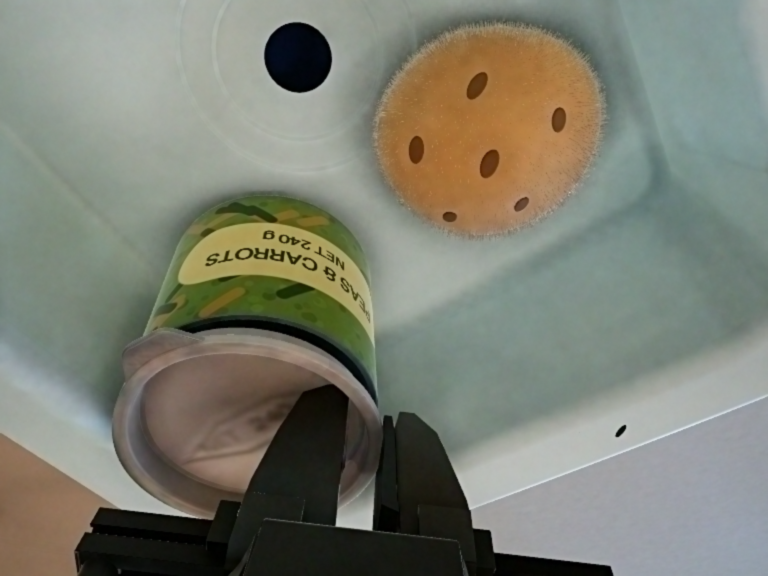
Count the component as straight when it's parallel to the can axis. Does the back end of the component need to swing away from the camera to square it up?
Yes
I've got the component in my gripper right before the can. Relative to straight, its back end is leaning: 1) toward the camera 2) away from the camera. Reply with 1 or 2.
1
